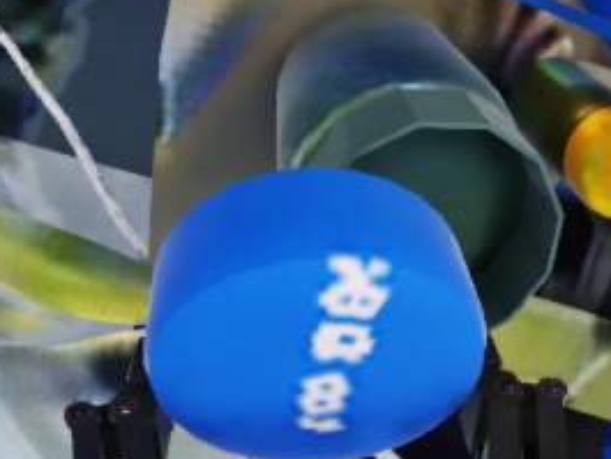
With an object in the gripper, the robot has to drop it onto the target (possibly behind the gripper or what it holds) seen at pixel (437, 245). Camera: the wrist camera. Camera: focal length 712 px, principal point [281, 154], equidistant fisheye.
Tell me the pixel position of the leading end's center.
[308, 292]
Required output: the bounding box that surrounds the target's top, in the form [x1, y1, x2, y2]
[305, 121, 560, 350]
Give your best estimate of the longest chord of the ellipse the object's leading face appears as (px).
306 px
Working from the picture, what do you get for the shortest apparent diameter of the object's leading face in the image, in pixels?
217 px
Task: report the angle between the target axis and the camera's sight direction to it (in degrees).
33°
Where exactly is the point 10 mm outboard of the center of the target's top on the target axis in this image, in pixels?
[446, 266]
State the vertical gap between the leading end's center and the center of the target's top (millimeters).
9.1 mm
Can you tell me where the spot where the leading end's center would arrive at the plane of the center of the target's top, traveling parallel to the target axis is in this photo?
[307, 271]
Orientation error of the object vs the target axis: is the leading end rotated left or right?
right
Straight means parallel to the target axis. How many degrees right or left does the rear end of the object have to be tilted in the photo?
2° right.
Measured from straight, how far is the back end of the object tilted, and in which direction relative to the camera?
11°, away from the camera
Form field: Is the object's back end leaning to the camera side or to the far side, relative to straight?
The back end leans 11° to the far side.
